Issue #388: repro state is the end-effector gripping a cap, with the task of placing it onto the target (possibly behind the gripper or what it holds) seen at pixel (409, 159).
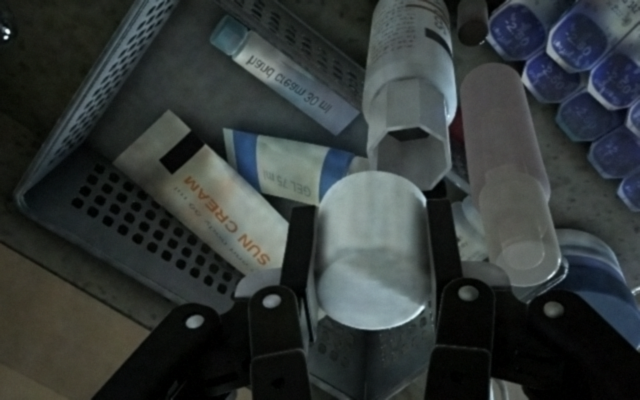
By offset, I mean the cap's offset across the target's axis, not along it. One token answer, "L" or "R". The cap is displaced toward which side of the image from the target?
L
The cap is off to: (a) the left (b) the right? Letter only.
a
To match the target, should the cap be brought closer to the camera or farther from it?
Closer
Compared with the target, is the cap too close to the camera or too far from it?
Too far
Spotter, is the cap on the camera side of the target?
No
